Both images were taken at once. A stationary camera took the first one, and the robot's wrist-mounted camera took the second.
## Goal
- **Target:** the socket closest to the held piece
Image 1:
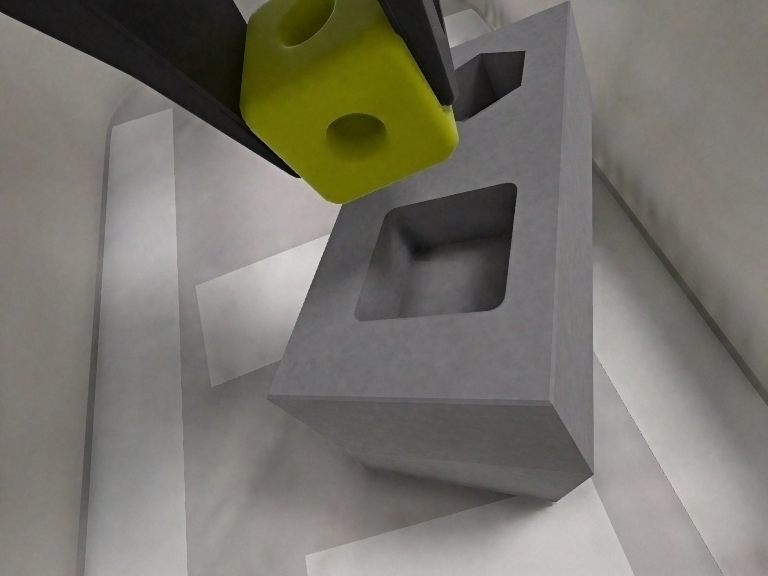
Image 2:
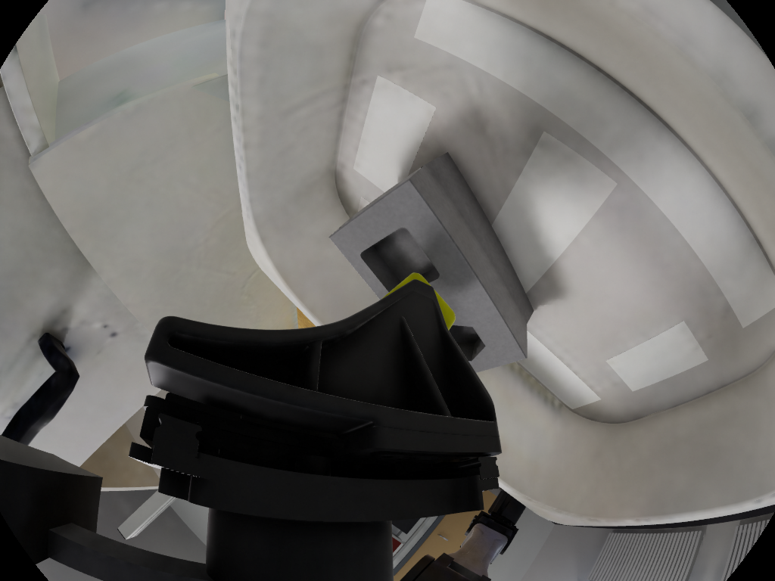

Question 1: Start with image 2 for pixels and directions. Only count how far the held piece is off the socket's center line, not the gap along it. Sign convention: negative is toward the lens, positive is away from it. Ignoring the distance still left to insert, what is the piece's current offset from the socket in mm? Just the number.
4.8
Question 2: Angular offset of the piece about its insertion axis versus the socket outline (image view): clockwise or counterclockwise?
counterclockwise
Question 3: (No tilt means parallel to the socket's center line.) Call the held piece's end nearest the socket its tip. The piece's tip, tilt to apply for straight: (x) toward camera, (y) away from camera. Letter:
x
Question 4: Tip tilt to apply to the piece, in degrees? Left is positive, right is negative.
+12°
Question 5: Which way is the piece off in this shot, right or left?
It's off to the right.
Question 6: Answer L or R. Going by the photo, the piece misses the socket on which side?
R
